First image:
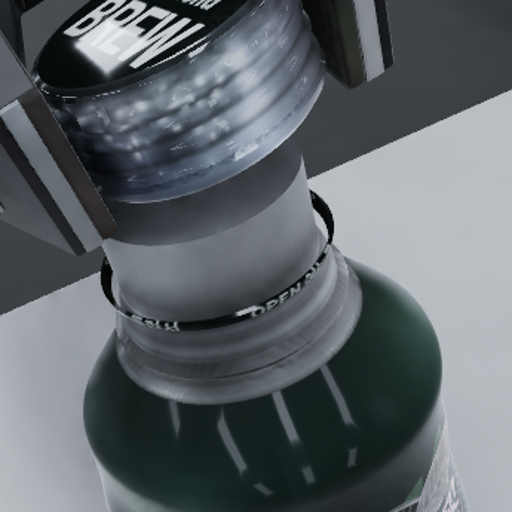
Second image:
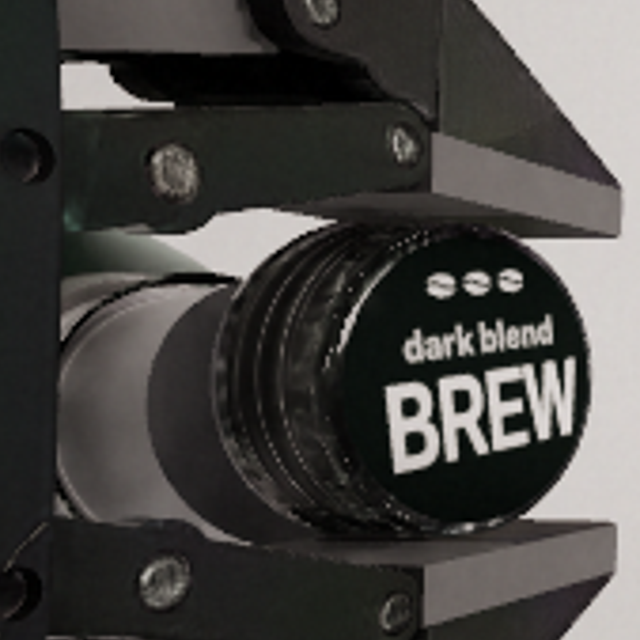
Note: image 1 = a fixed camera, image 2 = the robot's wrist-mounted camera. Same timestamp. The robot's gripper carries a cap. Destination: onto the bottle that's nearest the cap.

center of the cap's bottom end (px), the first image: (199, 122)
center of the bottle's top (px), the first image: (191, 178)
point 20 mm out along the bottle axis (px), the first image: (155, 57)
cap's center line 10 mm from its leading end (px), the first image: (172, 62)
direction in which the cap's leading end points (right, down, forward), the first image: [0.44, 0.66, 0.61]
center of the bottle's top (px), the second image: (297, 411)
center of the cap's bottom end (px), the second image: (367, 378)
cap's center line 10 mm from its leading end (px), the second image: (429, 378)
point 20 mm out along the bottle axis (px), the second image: (422, 390)
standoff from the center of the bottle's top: 9 mm
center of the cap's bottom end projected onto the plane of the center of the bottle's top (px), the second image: (311, 388)
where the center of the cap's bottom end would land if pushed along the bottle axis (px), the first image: (213, 175)
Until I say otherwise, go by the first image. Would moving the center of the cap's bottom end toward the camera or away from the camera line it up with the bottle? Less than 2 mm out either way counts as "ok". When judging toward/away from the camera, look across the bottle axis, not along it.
ok
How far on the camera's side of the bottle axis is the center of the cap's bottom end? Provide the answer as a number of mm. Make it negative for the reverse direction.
1
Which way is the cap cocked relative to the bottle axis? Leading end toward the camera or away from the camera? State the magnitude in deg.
away, 1 degree
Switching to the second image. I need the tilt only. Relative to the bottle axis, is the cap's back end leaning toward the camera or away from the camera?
toward
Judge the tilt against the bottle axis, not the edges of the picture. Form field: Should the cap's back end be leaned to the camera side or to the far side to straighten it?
The back end should be leaned 2° to the far side.
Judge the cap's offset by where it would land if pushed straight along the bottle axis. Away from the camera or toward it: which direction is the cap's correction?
Toward the camera.
